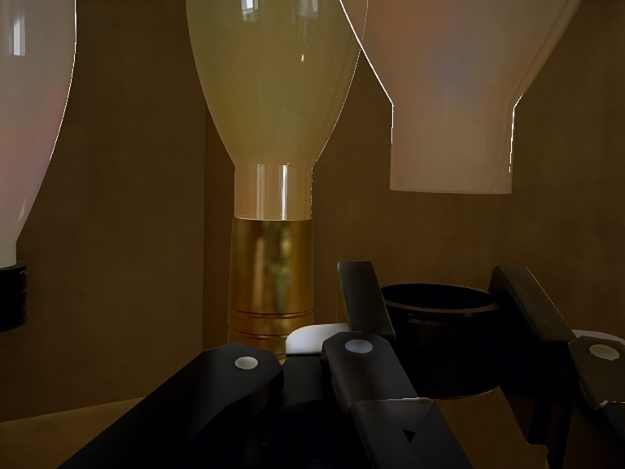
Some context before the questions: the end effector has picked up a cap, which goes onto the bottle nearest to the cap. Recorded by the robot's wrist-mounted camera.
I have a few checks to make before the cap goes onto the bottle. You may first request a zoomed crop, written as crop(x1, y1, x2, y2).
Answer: crop(320, 120, 610, 410)
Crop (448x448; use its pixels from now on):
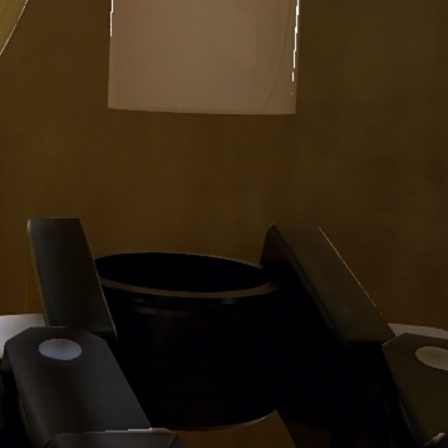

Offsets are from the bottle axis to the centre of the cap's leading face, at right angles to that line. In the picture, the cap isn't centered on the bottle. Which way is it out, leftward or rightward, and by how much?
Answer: Leftward, 2.1 mm

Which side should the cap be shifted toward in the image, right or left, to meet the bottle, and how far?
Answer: Right, 2.1 mm

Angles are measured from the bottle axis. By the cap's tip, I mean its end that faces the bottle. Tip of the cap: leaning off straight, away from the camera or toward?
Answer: Toward

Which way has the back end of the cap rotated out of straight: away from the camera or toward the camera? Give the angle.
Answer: Away from the camera, 2°

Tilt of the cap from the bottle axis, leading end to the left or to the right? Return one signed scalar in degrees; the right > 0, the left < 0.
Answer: 1

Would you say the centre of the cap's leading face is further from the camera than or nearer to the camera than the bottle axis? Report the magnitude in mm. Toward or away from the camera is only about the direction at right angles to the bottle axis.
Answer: Unclear from this view: somewhere between 5.0 mm nearer and 16.0 mm further. I'd look again from closer, or from another side.
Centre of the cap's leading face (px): (177, 270)
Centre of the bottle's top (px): (200, 110)
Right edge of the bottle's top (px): (296, 113)
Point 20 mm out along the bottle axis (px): (193, 255)
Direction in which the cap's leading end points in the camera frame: [0.03, -0.99, -0.14]

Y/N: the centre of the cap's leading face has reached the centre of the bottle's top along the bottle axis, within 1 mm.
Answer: No
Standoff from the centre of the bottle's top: 22.5 mm
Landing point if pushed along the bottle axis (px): (184, 109)
